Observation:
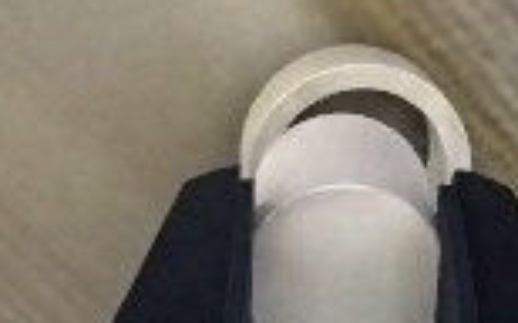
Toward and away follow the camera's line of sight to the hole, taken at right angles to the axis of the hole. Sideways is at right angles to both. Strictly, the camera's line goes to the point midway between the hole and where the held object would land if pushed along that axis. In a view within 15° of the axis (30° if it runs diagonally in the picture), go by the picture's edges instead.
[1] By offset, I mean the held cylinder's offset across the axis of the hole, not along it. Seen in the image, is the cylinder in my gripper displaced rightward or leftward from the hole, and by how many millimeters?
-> Leftward, 4.4 mm
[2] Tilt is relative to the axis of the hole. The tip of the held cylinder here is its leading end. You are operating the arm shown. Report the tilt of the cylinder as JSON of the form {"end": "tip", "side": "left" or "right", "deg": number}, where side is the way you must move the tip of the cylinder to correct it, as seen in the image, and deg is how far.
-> {"end": "tip", "side": "left", "deg": 6.6}
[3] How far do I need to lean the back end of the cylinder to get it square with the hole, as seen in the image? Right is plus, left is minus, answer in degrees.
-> 6.6°
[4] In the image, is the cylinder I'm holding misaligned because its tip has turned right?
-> Yes
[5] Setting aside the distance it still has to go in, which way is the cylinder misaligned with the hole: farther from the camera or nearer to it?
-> Nearer
